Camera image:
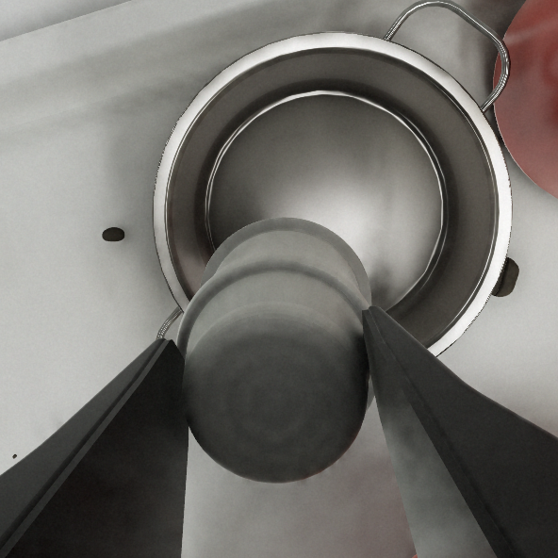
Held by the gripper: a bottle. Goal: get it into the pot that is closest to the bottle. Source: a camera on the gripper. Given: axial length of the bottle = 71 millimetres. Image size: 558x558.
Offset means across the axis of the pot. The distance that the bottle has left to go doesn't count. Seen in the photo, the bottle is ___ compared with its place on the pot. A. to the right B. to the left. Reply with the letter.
B
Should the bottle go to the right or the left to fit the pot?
It should go to the right.
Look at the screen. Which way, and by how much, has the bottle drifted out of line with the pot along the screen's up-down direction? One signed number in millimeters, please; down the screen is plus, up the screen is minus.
+23.2 mm
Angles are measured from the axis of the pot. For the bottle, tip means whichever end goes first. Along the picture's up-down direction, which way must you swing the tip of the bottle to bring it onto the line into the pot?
Downward
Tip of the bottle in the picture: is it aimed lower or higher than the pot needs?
higher
